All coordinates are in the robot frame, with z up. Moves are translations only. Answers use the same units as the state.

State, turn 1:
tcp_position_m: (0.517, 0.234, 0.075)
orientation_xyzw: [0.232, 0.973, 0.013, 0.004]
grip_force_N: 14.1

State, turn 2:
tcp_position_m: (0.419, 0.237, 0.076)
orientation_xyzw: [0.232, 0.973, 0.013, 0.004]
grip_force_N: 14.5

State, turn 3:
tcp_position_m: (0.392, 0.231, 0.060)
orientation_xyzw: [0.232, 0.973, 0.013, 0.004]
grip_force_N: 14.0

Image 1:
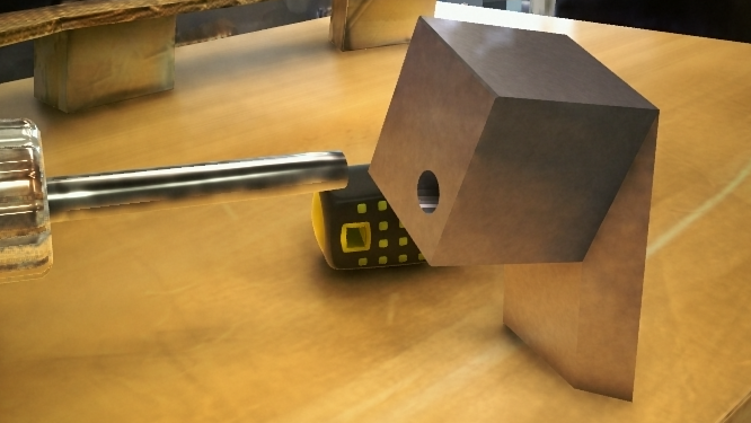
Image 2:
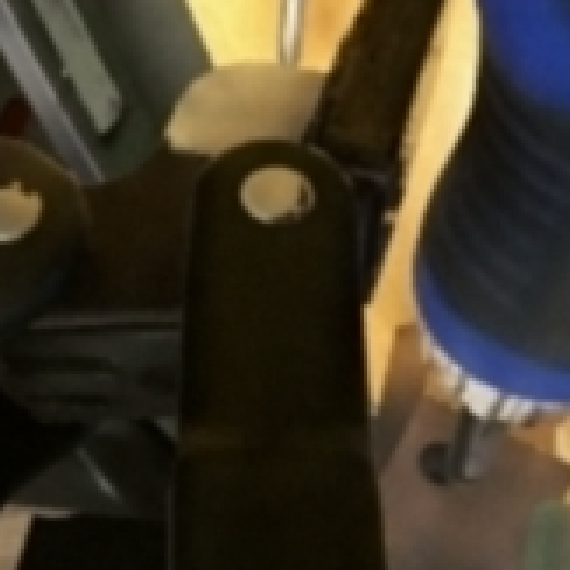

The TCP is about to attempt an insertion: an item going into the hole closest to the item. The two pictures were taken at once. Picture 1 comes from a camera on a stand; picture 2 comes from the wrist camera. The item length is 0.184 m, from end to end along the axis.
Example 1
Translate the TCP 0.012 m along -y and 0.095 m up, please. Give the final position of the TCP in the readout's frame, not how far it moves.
(0.392, 0.219, 0.155)
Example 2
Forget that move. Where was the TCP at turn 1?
(0.517, 0.234, 0.075)
